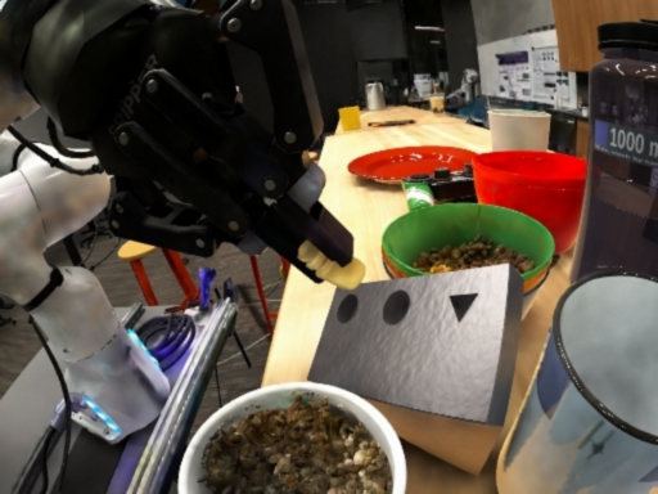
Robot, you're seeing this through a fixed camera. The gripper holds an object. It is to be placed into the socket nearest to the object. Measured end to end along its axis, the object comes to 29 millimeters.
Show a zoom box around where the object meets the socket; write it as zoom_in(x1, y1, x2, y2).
zoom_in(270, 210, 430, 370)
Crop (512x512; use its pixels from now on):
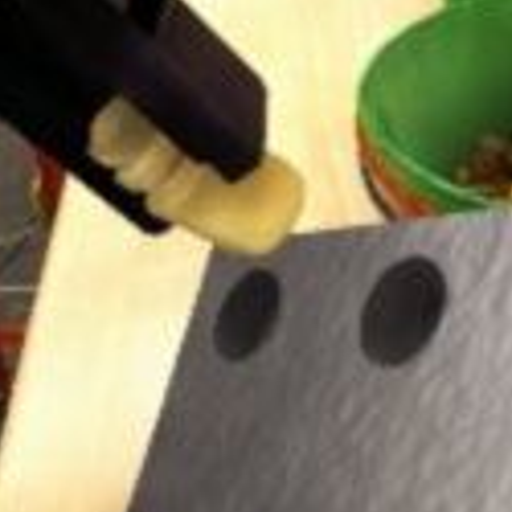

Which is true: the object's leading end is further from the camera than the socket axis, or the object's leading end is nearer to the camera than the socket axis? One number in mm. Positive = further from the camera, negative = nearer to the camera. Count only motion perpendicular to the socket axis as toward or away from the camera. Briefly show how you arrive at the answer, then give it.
Leading end at [277, 213], socket at [401, 311]
Gap along the axis ≈ 22.1 mm
Pushed straight in, it lands at [380, 274]
Its miss has a component of 36.7 px further from the camera
Scale that way ≈ 4.55 px/mm
Offset = 36.7 / 4.55 = 8.1 mm
=> +8.1

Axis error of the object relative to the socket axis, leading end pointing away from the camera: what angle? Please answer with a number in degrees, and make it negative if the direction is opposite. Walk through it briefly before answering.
Leading end at [277, 213]
20 mm back along its center line: [160, 152]
If it were straight, that would be at [166, 147]
The difference has a component of 2.8 px further from the camera
At about 3.59 px/mm, that's 2.8 / 3.59 = 0.8 mm
Its rear end leans asin(0.8 / 20) = 2° that way, so its leading end points nearer to the camera
=> -2

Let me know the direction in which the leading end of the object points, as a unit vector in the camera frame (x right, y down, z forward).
[0.79, 0.44, 0.43]

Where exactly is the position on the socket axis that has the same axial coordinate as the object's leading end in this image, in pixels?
[295, 250]
